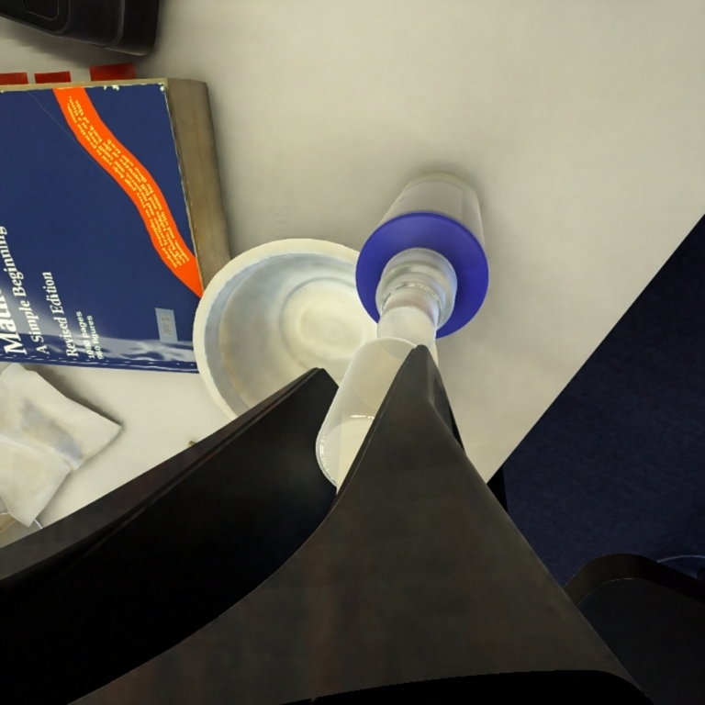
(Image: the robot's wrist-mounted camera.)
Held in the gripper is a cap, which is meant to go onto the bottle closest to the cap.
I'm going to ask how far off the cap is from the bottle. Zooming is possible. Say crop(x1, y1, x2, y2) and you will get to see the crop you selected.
crop(320, 280, 490, 450)
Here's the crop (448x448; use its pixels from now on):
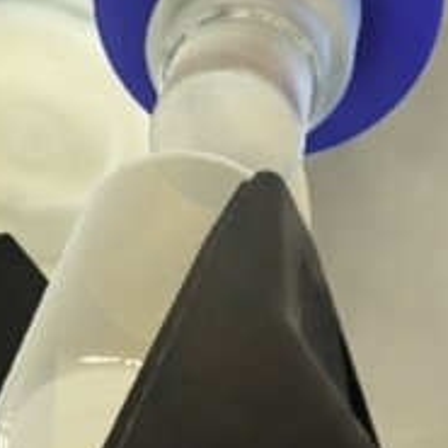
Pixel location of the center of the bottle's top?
(224,142)
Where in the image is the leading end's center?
(187,255)
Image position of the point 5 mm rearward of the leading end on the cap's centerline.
(180,281)
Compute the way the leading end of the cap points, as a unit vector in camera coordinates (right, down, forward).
[0.21, -0.43, 0.88]
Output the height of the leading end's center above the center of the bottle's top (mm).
23
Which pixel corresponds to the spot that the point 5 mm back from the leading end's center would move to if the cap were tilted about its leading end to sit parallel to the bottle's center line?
(181,281)
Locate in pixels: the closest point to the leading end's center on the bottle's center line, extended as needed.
(199,240)
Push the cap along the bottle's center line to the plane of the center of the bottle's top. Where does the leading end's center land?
(214,156)
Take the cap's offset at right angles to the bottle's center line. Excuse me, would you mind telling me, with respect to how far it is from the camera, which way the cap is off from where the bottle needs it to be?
Too far from the camera
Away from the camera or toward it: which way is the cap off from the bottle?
away
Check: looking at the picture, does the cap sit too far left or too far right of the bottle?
Too far left
